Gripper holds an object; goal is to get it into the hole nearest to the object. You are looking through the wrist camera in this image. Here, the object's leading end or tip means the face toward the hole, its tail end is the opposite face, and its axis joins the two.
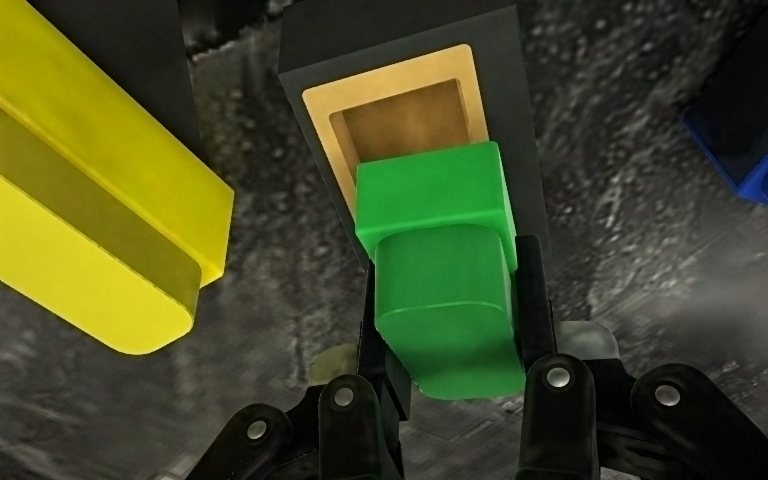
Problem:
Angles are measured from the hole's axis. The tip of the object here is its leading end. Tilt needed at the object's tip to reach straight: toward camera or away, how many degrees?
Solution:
Away, 15°
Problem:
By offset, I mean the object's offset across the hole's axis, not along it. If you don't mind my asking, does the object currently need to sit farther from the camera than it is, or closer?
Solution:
closer
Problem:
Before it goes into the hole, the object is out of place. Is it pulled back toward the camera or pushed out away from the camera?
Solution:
Pushed out
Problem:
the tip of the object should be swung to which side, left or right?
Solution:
left
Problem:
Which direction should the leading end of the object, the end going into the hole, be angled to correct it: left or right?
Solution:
left
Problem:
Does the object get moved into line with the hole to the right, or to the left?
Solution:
left
